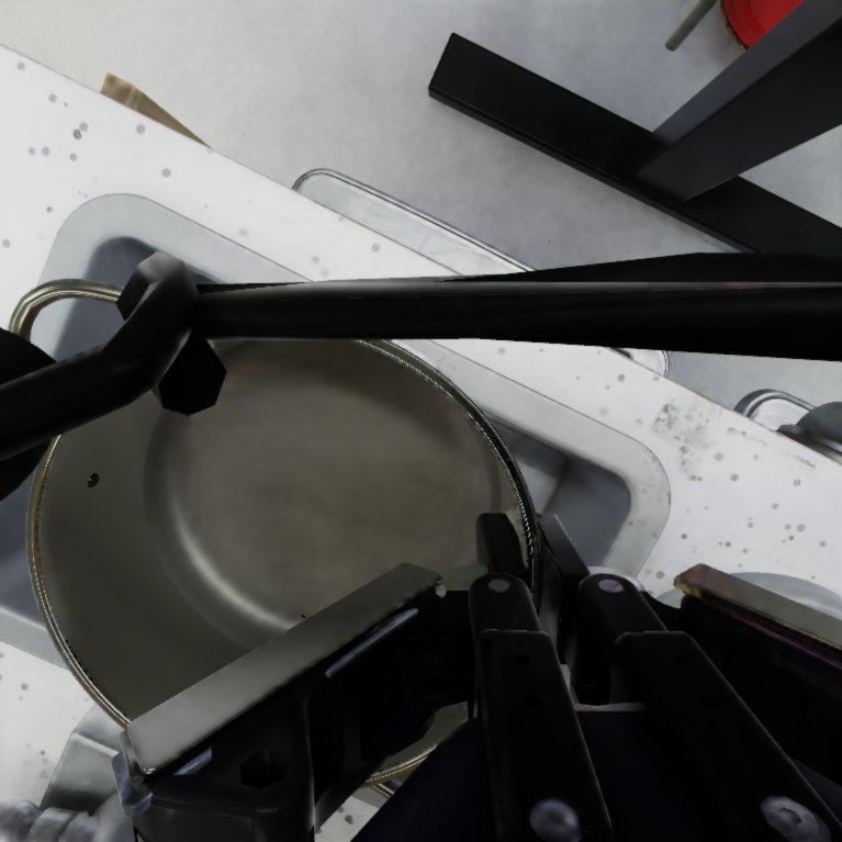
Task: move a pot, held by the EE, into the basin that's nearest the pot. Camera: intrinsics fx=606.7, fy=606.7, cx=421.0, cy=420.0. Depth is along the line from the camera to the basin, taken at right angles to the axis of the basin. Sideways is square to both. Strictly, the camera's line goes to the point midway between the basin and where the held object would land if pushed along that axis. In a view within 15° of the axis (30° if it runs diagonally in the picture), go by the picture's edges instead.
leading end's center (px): (330, 491)
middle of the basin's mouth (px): (295, 540)
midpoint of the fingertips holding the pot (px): (516, 545)
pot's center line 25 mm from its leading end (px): (312, 520)
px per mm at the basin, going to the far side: 2.4
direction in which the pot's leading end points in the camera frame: [0.08, -0.24, 0.97]
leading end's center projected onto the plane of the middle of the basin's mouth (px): (341, 473)

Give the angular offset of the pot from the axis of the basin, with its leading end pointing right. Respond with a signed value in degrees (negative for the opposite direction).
0

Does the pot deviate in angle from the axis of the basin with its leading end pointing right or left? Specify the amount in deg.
0 degrees

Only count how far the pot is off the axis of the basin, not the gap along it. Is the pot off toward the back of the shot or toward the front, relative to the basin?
Toward the front

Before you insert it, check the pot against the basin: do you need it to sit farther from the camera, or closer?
Farther

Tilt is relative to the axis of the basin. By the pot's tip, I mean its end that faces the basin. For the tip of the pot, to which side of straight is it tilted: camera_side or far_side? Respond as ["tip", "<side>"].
["tip", "camera_side"]

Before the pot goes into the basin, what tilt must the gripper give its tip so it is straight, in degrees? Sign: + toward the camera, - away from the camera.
-6°
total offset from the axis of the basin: 33 mm
